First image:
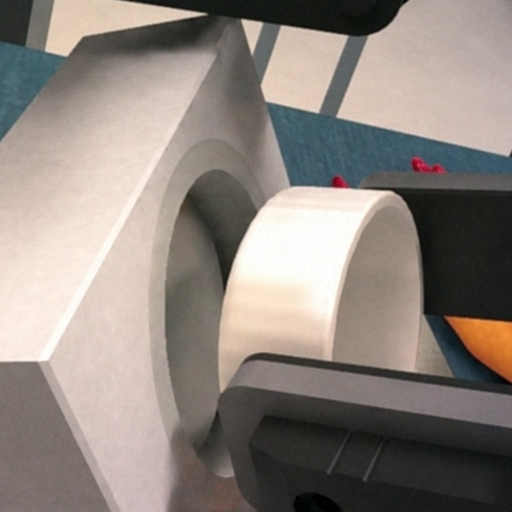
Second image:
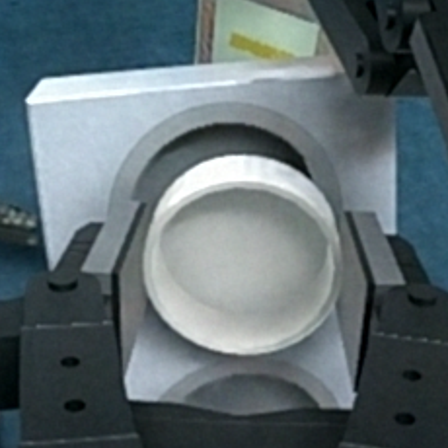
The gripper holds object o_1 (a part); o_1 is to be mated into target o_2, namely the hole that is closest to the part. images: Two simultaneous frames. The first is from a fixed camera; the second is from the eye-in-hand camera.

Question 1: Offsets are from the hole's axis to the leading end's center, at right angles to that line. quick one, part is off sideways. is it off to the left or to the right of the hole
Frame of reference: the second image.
to the right
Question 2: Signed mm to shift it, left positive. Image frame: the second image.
2.0 mm
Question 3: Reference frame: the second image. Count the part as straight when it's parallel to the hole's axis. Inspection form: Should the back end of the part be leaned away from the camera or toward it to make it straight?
The back end should be leaned 2° toward the camera.
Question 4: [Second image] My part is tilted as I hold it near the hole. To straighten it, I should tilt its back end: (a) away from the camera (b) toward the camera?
b
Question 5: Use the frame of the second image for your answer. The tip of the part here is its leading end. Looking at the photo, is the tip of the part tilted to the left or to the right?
To the right.
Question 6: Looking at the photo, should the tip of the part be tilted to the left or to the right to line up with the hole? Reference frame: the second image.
To the left.
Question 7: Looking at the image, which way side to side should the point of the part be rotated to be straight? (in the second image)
Left
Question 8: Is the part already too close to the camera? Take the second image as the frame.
No
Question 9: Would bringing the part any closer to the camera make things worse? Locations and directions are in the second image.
No
